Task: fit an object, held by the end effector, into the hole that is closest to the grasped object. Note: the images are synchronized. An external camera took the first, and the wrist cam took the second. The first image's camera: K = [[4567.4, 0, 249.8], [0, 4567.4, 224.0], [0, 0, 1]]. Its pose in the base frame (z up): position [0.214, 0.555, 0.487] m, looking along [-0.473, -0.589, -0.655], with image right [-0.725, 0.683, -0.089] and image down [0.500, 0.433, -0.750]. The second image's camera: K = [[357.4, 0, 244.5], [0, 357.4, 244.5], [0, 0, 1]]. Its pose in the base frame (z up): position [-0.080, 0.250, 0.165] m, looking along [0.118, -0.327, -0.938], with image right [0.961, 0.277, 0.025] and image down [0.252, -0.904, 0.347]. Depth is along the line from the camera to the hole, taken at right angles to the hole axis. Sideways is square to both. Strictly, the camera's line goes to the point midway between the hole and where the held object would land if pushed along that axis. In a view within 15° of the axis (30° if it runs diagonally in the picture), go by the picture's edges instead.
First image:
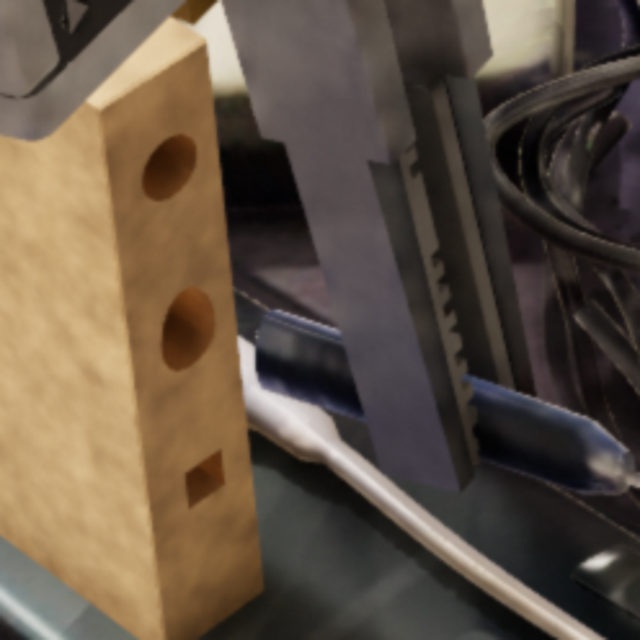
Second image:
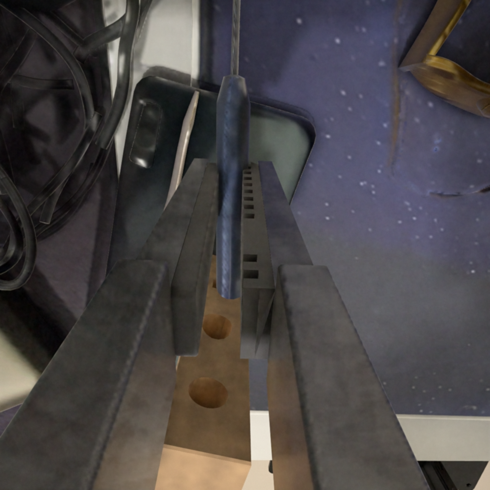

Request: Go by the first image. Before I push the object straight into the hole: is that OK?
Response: Not yet. Tilt the object's back end 13 degrees down in the image and 7 degrees closer to the camera, pivoting on its leading end. Shift the object 3.8 mm down in the image and 5.9 mm farther from the camera. Then guide it straight in.
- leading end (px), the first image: (267,347)
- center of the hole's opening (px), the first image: (187,328)
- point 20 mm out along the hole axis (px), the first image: (288,394)
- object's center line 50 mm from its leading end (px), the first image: (594,458)
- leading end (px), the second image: (231,290)
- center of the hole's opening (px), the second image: (216,326)
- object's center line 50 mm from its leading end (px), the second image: (234,98)
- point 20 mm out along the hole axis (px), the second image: (233,270)
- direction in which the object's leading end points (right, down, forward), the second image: [-0.03, 0.93, 0.37]
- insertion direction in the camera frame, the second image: [-0.28, 0.90, 0.33]
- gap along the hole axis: 17.0 mm
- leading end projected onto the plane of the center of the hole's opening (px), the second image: (216,339)
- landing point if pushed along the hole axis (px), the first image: (181,290)
